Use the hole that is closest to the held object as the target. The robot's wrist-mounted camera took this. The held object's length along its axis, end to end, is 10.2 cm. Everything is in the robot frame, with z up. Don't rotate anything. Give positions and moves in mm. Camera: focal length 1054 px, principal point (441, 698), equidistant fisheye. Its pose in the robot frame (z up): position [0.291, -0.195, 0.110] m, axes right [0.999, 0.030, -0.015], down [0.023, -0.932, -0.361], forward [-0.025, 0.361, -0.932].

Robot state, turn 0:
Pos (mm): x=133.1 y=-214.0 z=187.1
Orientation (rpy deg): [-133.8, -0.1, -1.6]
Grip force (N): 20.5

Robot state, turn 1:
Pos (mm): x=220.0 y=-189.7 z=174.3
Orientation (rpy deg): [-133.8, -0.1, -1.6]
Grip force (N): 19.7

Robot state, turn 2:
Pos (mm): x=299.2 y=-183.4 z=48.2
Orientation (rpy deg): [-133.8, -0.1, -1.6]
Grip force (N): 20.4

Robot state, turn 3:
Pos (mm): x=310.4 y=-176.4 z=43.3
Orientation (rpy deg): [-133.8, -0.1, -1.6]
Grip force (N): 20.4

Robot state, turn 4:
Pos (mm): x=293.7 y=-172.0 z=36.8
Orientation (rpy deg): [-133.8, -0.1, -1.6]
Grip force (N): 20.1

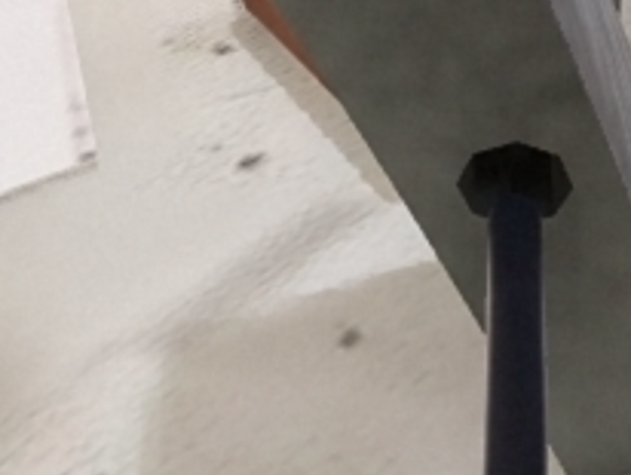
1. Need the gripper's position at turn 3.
x=310.4 y=-176.4 z=43.3
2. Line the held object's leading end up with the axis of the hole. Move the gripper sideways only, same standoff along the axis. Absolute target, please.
x=293.7 y=-172.0 z=38.5
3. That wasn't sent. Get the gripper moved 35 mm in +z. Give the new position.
x=293.7 y=-172.0 z=71.8
